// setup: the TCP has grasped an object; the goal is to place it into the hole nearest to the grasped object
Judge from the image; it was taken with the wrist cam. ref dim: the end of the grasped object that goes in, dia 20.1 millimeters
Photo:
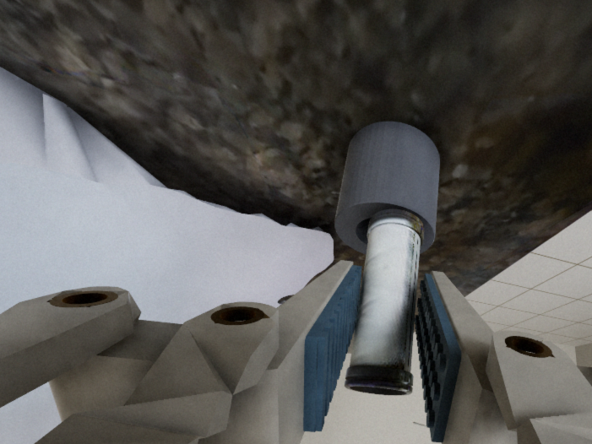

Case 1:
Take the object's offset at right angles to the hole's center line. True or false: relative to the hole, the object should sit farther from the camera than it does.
True

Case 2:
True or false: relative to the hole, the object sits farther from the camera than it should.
False

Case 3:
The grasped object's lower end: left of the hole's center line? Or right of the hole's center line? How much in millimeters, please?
right, 4.1 mm

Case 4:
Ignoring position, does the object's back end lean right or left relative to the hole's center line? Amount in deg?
0°

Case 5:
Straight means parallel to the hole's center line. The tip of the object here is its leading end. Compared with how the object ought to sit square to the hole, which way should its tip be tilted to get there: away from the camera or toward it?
Toward it

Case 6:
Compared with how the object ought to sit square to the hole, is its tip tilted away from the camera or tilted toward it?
Away from the camera

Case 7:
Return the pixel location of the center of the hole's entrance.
(384, 235)

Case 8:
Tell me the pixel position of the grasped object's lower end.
(396, 226)

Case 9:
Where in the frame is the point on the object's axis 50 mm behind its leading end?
(381, 362)

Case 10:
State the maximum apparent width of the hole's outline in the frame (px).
59 px

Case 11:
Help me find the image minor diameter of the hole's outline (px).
32 px

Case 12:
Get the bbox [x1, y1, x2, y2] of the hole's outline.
[355, 217, 414, 249]

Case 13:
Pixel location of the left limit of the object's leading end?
(368, 223)

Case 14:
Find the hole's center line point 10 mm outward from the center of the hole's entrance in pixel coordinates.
(381, 257)

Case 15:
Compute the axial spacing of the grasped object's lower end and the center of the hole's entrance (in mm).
2.4 mm

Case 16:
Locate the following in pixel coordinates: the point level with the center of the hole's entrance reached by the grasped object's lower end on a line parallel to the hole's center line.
(397, 221)

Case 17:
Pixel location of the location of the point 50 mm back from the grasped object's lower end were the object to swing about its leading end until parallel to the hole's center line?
(381, 363)
